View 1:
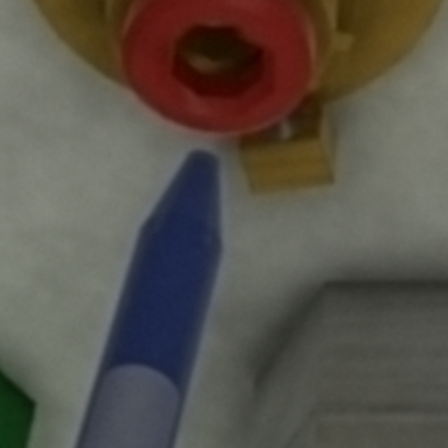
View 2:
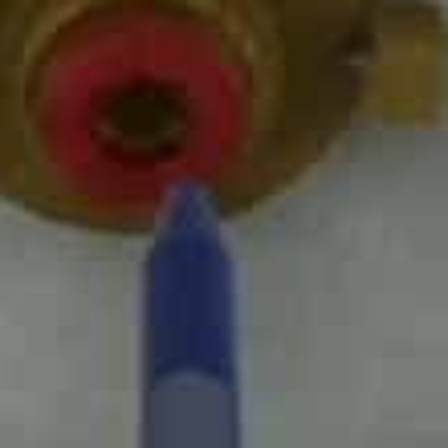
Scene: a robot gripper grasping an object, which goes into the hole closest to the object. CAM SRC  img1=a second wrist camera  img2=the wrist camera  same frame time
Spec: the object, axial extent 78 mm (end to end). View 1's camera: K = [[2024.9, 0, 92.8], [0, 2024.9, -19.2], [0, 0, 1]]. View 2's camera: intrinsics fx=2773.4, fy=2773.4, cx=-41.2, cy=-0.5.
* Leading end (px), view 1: [202, 162]
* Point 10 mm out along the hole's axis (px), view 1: [205, 140]
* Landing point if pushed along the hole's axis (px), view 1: [211, 103]
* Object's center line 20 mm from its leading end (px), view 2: [189, 340]
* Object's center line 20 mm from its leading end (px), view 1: [159, 321]
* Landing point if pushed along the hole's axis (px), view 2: [183, 148]

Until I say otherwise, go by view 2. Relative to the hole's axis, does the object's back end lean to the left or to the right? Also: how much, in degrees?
2° left

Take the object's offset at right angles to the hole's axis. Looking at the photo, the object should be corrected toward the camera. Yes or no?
Yes

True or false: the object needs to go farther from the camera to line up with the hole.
False
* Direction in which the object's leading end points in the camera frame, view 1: [0.22, -0.60, 0.77]
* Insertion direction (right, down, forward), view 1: [0.14, -0.60, 0.79]

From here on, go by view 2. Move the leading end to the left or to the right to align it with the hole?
Left

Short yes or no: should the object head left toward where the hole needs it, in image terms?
Yes

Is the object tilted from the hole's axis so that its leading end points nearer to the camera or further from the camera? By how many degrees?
5° nearer

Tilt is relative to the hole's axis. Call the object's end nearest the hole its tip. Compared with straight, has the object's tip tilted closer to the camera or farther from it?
Closer to the camera.
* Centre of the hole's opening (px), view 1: [215, 69]
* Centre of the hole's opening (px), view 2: [140, 129]
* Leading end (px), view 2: [186, 195]
